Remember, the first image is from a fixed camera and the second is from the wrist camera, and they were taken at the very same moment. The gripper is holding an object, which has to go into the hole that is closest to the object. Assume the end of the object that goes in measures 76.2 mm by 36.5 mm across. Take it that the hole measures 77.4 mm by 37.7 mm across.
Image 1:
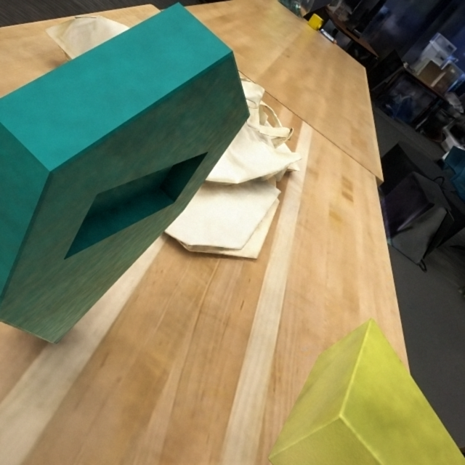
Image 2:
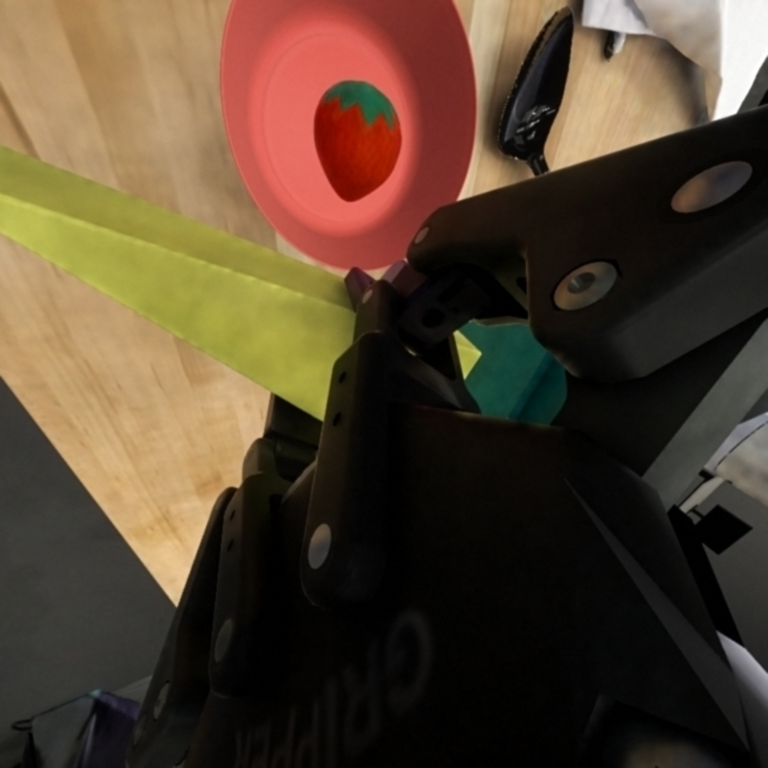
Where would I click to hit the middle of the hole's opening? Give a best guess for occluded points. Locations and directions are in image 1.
(144, 199)
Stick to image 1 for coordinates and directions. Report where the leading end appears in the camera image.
(326, 377)
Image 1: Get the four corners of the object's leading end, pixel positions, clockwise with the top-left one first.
(318, 354), (372, 316), (340, 414), (266, 458)
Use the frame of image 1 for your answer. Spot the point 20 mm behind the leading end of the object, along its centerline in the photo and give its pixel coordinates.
(360, 415)
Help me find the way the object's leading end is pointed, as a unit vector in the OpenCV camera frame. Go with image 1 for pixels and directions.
[-0.67, -0.73, 0.13]
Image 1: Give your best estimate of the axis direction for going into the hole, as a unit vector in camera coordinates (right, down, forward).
[-0.72, -0.69, 0.10]
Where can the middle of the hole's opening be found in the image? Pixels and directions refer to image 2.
(545, 402)
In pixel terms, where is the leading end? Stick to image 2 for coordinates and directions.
(423, 394)
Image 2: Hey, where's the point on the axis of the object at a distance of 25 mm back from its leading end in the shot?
(382, 388)
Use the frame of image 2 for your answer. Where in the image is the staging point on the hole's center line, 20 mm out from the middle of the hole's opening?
(527, 401)
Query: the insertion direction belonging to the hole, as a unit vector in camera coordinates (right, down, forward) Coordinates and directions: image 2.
[0.86, 0.07, 0.51]
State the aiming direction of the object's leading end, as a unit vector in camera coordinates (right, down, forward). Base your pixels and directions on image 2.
[0.85, 0.14, 0.51]
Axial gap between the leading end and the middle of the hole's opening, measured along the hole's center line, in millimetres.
109.3 mm
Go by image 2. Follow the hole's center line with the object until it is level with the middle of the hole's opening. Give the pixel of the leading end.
(544, 402)
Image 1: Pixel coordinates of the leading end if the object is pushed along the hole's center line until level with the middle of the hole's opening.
(144, 200)
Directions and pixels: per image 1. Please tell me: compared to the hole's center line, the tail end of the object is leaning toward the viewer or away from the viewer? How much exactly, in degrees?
1 degree toward
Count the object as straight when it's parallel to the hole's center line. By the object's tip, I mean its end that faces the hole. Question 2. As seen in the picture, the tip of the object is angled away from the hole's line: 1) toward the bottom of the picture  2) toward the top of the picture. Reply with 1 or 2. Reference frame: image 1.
2
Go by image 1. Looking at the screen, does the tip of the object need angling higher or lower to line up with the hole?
Lower
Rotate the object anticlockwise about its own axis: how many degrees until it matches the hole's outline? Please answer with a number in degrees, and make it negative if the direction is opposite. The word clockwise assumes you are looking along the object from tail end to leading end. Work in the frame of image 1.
6
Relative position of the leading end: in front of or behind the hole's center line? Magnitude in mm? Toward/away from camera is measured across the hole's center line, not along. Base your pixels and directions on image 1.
0.3 mm behind
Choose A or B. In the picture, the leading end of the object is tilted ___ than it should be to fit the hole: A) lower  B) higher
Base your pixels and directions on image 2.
A
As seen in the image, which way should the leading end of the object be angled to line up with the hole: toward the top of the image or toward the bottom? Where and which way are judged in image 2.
top
